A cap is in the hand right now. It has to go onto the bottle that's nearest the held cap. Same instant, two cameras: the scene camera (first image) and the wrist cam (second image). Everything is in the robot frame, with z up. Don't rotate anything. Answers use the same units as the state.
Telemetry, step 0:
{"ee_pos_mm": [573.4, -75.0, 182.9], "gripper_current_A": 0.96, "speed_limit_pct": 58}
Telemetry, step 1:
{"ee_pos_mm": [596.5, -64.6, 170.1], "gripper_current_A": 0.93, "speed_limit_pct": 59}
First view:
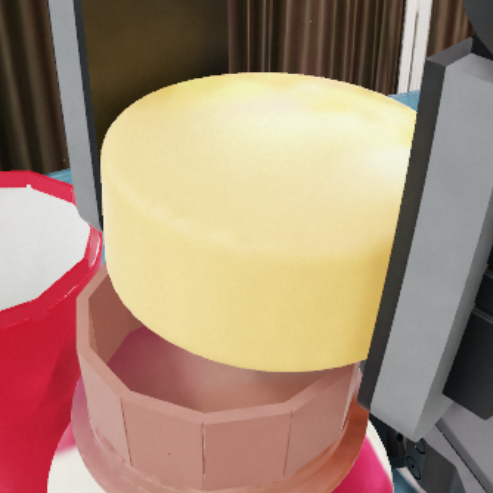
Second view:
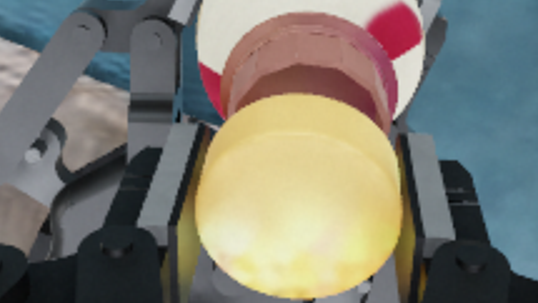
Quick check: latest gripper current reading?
0.93 A
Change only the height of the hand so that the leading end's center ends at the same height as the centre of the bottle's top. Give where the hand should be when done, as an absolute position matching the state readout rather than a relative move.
[596.5, -64.6, 167.8]
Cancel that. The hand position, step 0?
[573.4, -75.0, 182.9]
